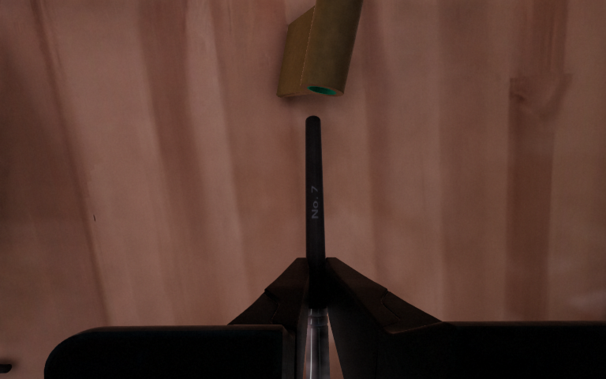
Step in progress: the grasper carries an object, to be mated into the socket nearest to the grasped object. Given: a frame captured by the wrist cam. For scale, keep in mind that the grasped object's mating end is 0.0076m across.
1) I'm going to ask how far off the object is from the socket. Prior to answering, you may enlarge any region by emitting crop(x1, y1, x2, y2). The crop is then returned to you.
crop(250, 60, 370, 180)
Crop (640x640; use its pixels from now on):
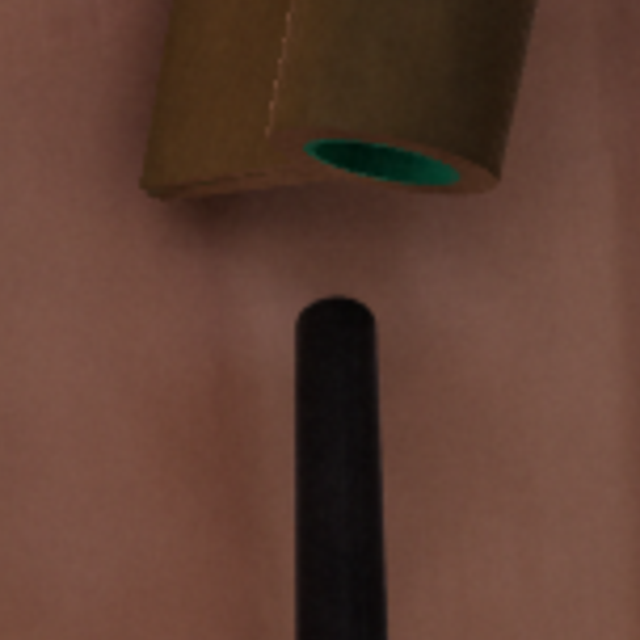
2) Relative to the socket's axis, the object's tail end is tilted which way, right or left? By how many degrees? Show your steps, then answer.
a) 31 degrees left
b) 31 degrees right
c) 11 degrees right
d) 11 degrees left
Leading end at (335, 305)
20 mm back along its center line: (339, 517)
If it were straight, that would be at (290, 533)
The difference has a component of 44.3 px right
At about 11.69 px/mm, that's 44.3 / 11.69 = 3.8 mm
Its tail end leans asin(3.8 / 20) = 11° that way, so its leading end points left
So: c
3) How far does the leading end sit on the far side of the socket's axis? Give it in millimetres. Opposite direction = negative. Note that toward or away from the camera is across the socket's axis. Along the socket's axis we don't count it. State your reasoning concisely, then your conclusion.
Leading end at (335, 305), socket at (382, 163)
Gap along the axis ≈ 12.3 mm
Pushed straight in, it lands at (364, 160)
Its miss has a component of 0.5 px away from the camera
Scale that way ≈ 2.57 px/mm
Offset = 0.5 / 2.57 = 0.2 mm
So: 0.2
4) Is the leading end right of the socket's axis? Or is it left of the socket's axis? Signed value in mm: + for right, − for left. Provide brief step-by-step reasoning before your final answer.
Leading end at (335, 305), socket at (382, 163)
Gap along the axis ≈ 12.3 mm
Pushed straight in, it lands at (364, 160)
Its miss has a component of 18.2 px left
Scale that way ≈ 11.72 px/mm
Offset = 18.2 / 11.72 = 1.6 mm
So: -1.6
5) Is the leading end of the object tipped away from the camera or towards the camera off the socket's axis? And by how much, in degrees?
26 degrees away
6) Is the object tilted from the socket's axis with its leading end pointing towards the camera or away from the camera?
away
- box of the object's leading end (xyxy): [295, 283, 374, 327]
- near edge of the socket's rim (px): (385, 147)
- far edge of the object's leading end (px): (334, 327)
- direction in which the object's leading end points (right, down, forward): [-0.01, -0.95, 0.30]
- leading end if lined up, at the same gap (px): (352, 309)
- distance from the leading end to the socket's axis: 1.6 mm
